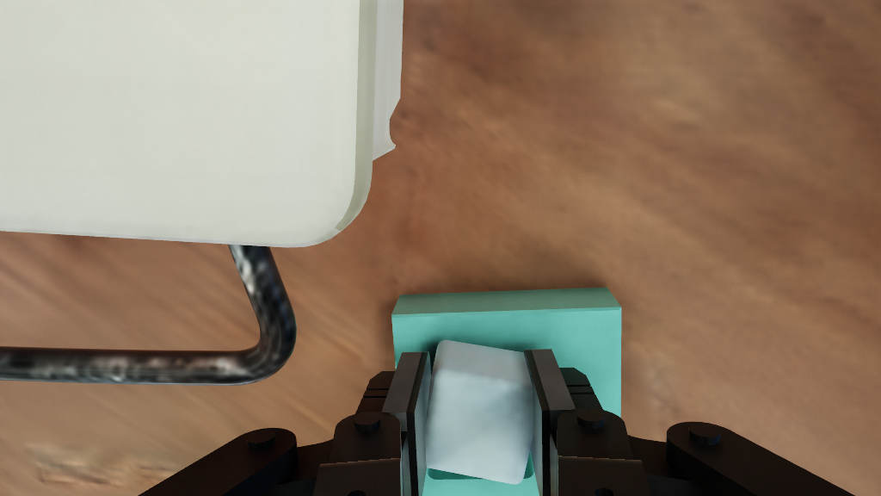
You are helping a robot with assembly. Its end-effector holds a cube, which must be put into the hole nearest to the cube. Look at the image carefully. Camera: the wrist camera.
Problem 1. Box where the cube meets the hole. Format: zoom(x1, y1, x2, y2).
zoom(370, 126, 740, 496)
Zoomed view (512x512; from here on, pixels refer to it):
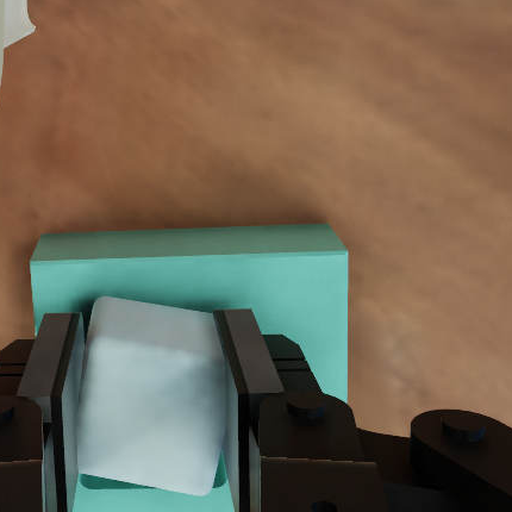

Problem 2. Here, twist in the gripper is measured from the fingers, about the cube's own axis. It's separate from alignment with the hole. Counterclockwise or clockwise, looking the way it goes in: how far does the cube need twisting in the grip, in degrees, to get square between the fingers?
counterclockwise, 13.7 degrees

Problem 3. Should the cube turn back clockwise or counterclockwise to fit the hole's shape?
counterclockwise

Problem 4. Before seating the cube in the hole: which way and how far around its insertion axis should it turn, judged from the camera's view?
counterclockwise 14.5°

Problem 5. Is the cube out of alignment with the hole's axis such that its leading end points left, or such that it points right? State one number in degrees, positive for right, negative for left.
-0.3

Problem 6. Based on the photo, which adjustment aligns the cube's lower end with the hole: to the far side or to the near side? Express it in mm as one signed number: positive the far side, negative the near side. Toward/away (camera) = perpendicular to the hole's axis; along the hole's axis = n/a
13.2

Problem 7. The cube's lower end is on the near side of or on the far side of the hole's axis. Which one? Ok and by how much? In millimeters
Near side, 13.2 mm

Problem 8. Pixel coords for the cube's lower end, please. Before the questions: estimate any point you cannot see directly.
[148, 364]

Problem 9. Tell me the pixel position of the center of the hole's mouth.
[150, 417]

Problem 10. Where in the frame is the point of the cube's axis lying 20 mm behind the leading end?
[148, 416]

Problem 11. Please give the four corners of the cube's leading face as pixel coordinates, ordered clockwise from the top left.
[96, 287], [229, 314], [198, 441], [70, 414]

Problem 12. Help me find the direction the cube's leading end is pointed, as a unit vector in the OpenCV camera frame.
[0.05, -0.20, 0.98]

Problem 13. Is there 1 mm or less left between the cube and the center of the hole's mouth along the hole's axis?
No

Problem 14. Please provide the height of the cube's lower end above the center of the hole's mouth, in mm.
4.4 mm

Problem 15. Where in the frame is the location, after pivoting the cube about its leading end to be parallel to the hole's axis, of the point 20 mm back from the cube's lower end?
[147, 417]

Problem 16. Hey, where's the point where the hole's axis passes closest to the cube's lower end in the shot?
[150, 429]

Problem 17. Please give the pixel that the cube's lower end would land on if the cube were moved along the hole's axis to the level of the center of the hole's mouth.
[148, 354]
